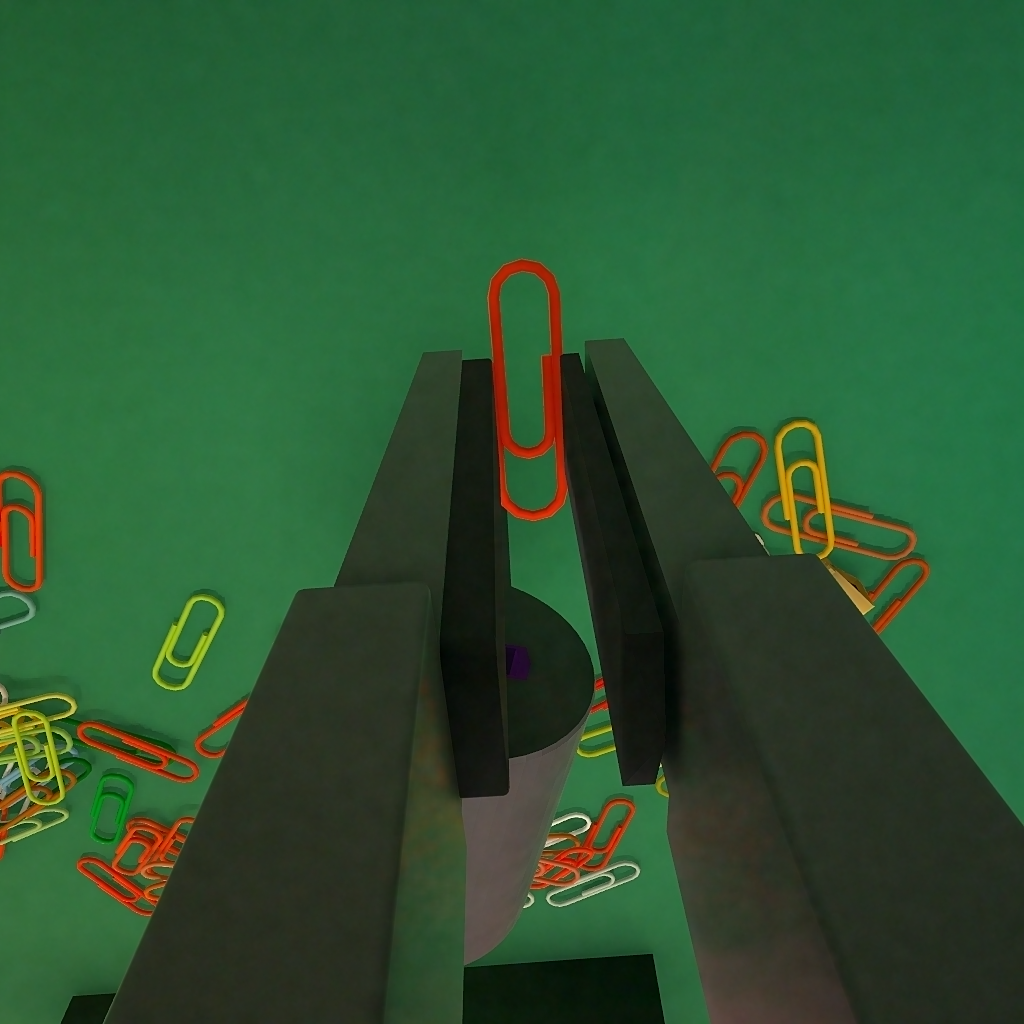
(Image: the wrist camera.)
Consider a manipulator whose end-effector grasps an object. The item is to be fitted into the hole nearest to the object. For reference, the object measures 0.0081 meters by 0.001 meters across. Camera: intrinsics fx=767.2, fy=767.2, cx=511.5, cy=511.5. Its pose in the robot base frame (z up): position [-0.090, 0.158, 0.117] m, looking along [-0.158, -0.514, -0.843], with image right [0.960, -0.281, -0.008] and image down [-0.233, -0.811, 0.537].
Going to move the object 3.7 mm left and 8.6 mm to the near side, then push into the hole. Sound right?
Not yet. Swing the object's rear end 15.8° right and 10.6° to the near side, pivoting on its leading end. Twist it 6.4° counterclockwise, as seen from its rear end. Then make that move, and guide it straight in.

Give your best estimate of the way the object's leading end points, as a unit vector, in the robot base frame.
[-0.20, -0.96, 0.21]

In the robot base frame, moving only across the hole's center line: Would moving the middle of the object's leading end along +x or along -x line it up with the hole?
-x

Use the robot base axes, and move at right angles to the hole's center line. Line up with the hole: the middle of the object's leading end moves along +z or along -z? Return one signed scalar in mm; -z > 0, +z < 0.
-8.1

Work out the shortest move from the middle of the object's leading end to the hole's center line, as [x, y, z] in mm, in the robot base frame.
[-4.2, 2.1, 8.1]

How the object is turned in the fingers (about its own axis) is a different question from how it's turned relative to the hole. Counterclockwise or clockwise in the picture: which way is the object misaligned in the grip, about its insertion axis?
clockwise

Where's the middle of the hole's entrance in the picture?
(469, 655)

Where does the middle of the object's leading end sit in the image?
(534, 520)

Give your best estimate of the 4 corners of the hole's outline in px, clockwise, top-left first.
(420, 634), (519, 649), (519, 676), (416, 661)

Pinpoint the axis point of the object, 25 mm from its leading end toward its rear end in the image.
(518, 287)

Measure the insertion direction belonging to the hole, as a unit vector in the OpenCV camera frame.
[-0.18, 0.83, 0.53]

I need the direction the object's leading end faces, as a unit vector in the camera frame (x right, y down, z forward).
[0.07, 0.93, 0.35]

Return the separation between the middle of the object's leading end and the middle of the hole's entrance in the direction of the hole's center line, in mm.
13.6 mm

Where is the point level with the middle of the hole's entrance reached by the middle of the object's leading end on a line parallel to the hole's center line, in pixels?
(511, 614)
